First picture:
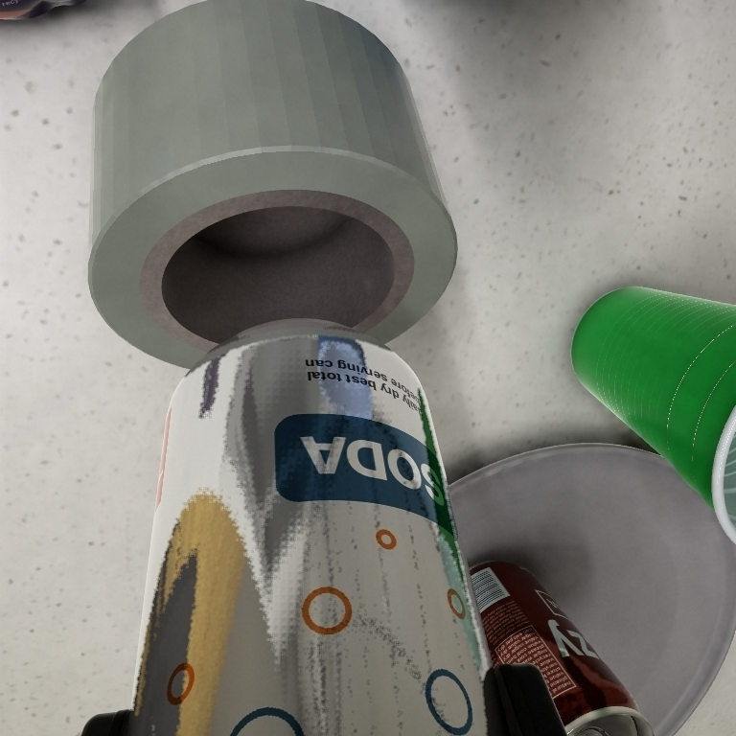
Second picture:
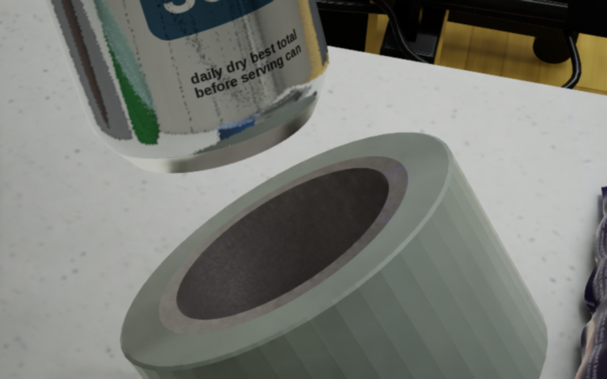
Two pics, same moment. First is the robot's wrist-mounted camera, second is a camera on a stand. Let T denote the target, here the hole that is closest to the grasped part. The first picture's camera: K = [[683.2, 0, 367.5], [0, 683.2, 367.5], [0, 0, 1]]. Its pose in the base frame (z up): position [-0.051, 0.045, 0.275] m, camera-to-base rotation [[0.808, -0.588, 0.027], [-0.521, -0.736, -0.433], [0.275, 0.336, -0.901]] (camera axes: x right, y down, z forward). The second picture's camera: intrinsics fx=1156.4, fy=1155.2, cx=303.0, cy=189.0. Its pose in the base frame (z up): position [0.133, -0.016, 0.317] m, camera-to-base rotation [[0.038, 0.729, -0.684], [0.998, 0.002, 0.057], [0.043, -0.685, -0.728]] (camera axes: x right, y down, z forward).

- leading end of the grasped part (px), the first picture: x=298, y=392
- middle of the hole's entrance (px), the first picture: x=282, y=288
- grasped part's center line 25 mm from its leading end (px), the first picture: x=303, y=480
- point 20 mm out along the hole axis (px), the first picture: x=291, y=353
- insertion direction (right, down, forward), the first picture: [-0.18, -0.86, 0.48]
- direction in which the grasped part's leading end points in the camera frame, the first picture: [-0.12, -0.69, 0.71]
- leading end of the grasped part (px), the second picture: x=221, y=126
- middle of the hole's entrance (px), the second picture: x=280, y=239
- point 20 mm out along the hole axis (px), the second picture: x=238, y=173
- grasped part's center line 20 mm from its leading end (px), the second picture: x=197, y=47
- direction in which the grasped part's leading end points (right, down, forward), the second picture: [0.24, 0.86, 0.45]
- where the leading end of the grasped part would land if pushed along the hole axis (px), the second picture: x=291, y=237
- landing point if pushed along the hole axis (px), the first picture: x=281, y=279
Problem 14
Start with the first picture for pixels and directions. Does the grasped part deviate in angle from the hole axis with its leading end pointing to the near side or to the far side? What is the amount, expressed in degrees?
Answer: far side, 16°
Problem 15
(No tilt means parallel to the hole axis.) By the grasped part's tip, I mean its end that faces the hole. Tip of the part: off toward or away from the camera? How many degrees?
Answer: Away, 16°
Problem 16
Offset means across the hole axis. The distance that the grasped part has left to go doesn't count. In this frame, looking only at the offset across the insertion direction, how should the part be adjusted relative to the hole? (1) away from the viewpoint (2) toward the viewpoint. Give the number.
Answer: 1
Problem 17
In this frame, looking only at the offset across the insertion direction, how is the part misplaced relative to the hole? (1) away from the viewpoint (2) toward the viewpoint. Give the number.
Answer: 2
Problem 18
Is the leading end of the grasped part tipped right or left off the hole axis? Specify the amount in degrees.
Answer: right, 3°
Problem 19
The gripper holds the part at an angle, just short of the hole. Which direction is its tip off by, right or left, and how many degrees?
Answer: Right, 3 degrees
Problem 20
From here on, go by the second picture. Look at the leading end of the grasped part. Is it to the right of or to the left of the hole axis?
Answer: right
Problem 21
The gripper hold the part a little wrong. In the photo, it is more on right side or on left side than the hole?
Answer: Right side
